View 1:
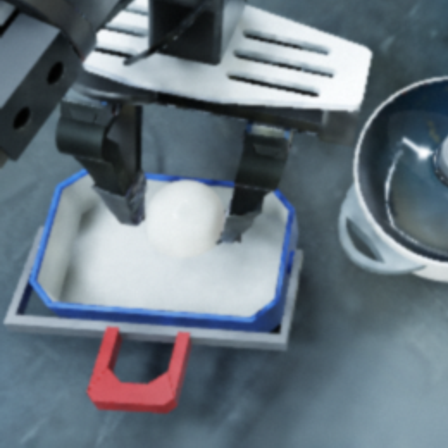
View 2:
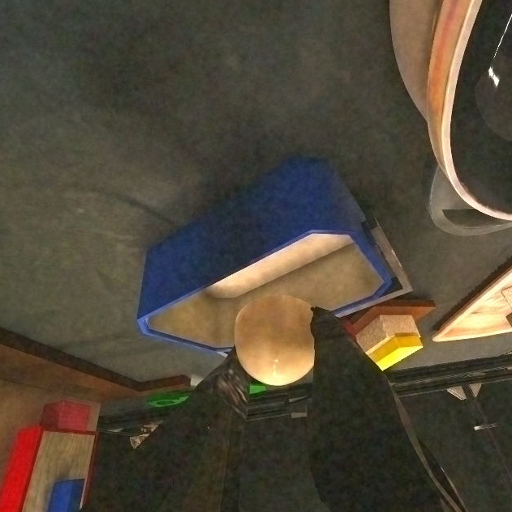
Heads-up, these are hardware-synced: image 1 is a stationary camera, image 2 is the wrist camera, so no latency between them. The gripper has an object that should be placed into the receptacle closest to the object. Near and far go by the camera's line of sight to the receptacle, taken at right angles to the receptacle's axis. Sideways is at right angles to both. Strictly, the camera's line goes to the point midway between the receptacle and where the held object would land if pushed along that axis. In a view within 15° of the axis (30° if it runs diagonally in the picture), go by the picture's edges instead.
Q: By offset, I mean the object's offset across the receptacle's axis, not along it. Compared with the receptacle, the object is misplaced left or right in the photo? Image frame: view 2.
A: Right
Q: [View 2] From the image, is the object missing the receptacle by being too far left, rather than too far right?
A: No
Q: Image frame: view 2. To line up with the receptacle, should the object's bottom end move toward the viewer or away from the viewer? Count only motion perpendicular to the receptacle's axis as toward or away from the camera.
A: away
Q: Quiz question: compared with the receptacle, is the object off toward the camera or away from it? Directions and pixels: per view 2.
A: Toward it
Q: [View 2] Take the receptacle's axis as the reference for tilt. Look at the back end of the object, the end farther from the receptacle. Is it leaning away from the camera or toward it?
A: Toward it
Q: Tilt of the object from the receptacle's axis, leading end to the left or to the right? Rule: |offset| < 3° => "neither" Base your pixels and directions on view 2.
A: right
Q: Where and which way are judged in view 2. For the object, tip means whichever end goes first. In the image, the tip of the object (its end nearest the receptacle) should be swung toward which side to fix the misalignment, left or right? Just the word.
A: left
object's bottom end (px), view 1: (185, 227)
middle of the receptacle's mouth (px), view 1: (167, 243)
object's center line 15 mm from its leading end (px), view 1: (185, 210)
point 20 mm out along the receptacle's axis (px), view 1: (160, 231)
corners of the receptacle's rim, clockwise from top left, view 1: (66, 169), (292, 192), (271, 318), (29, 300)
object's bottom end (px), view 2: (277, 323)
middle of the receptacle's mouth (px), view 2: (264, 309)
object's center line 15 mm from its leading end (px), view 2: (278, 350)
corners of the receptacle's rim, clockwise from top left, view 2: (129, 327), (338, 221), (392, 291), (226, 354)
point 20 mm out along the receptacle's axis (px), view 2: (268, 346)
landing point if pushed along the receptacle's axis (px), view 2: (274, 298)
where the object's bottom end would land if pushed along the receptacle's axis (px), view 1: (189, 235)
